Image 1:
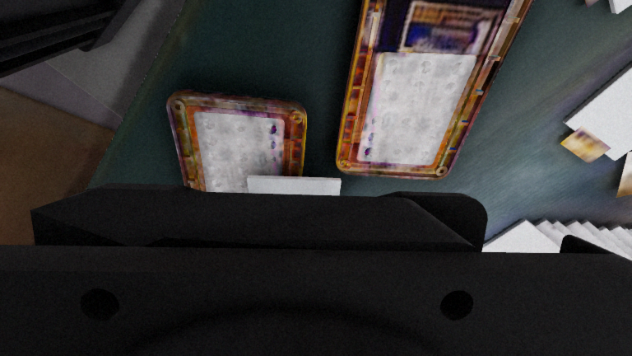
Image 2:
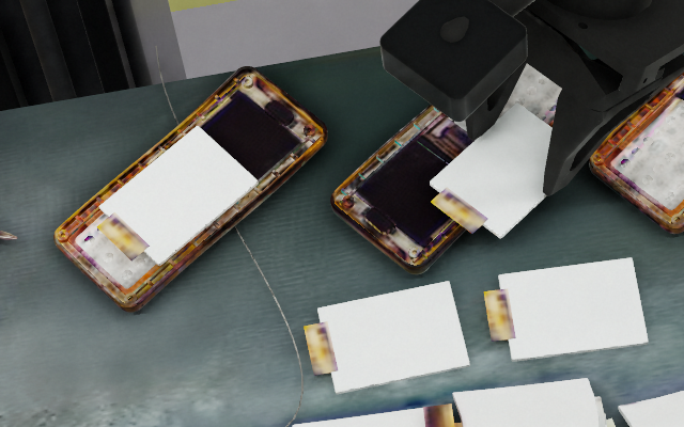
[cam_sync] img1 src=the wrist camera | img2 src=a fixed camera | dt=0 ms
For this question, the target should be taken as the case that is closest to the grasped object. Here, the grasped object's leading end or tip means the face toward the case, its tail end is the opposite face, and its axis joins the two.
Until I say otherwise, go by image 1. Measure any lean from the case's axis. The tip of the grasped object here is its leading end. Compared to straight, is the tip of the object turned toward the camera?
No

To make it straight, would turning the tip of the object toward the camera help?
Yes

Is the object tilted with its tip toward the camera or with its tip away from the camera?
It's tilted 5° with its tip away from the camera.

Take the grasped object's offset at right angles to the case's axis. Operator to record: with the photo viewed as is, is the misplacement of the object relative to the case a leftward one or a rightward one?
Rightward

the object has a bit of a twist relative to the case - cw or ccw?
ccw

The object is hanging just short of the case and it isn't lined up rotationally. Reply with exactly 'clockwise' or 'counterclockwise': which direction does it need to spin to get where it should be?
clockwise

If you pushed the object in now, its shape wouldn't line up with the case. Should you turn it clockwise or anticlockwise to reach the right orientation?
Turn it clockwise.
